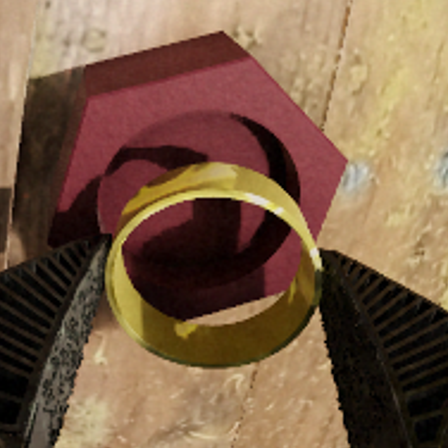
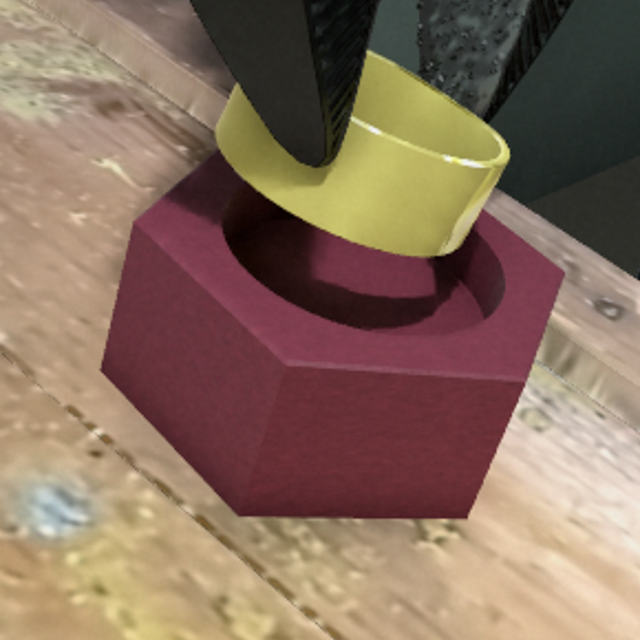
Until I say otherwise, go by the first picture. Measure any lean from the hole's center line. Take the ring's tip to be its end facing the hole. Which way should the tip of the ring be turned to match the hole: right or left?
Left

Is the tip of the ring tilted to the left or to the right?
The tip is tilted to the right.

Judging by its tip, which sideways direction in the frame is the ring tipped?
Right

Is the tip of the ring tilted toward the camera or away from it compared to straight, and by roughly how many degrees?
Away from the camera, 9°

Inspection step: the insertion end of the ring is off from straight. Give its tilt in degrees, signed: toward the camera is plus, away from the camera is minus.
-9°

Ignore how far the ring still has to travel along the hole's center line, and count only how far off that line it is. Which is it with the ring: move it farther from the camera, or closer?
Move it closer to the camera, 8.5 mm.
